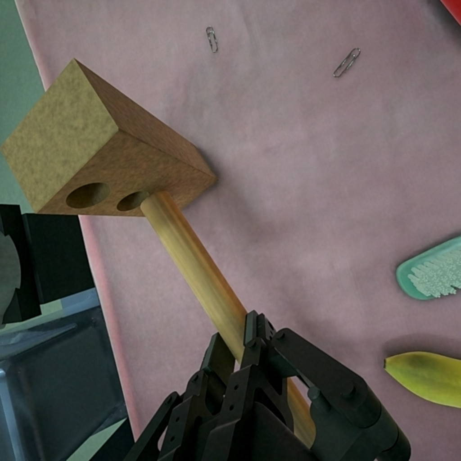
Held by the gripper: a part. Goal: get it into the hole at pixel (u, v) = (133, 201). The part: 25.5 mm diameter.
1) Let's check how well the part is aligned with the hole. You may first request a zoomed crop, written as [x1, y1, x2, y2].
[70, 140, 240, 310]
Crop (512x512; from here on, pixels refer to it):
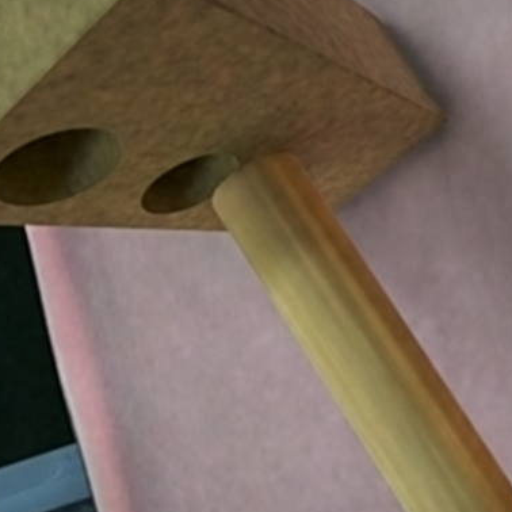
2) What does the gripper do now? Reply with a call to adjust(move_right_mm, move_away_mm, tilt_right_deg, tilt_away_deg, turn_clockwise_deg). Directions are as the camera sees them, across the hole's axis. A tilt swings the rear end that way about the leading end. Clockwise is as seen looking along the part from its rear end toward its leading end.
adjust(-14.4, -1.2, -1, 0, 0)
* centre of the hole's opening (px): (191, 184)
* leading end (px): (254, 180)
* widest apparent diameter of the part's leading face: 97 px
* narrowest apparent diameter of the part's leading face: 38 px
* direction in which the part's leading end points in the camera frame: [-0.56, -0.82, 0.12]
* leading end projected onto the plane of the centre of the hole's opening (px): (241, 160)
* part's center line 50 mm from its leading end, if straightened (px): (353, 336)
